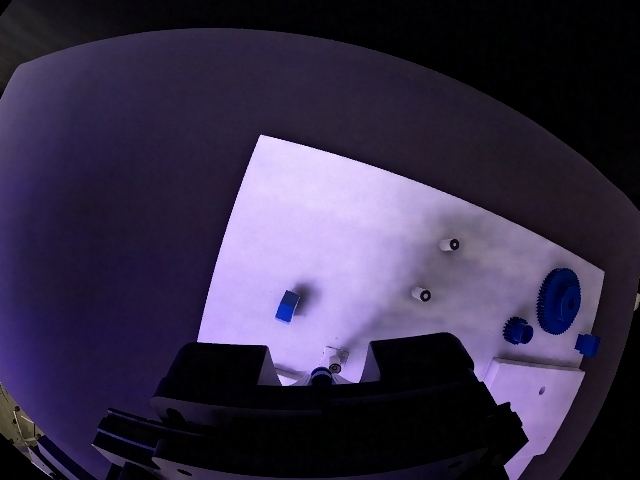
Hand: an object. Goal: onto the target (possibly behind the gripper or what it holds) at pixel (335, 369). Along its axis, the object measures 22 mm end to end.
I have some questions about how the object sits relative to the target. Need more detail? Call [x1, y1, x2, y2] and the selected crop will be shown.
[280, 320, 380, 420]
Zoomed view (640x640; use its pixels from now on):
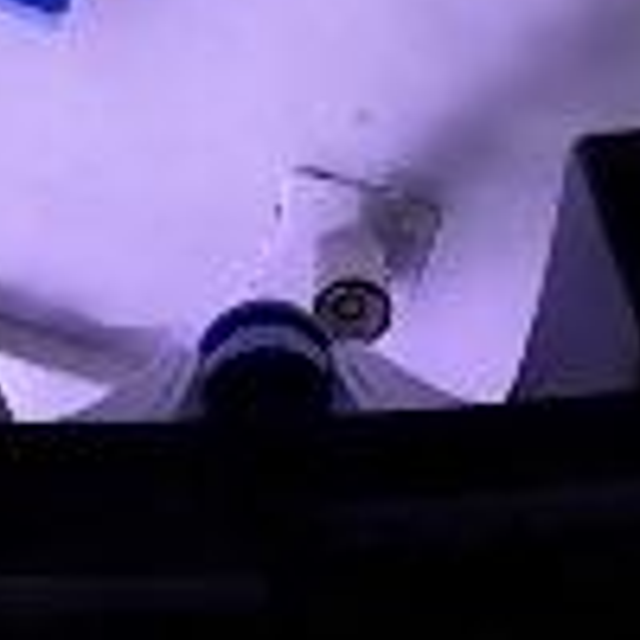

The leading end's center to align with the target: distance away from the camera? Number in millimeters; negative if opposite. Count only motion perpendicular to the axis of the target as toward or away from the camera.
-1.8

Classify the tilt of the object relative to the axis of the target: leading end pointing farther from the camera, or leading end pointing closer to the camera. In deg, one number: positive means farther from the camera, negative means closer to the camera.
8

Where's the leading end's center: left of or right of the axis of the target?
left
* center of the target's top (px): (352, 315)
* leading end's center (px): (267, 365)
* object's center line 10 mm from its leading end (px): (269, 398)
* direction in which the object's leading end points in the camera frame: [-0.02, 0.18, 0.98]
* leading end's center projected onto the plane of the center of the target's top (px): (267, 335)
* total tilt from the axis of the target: 8°
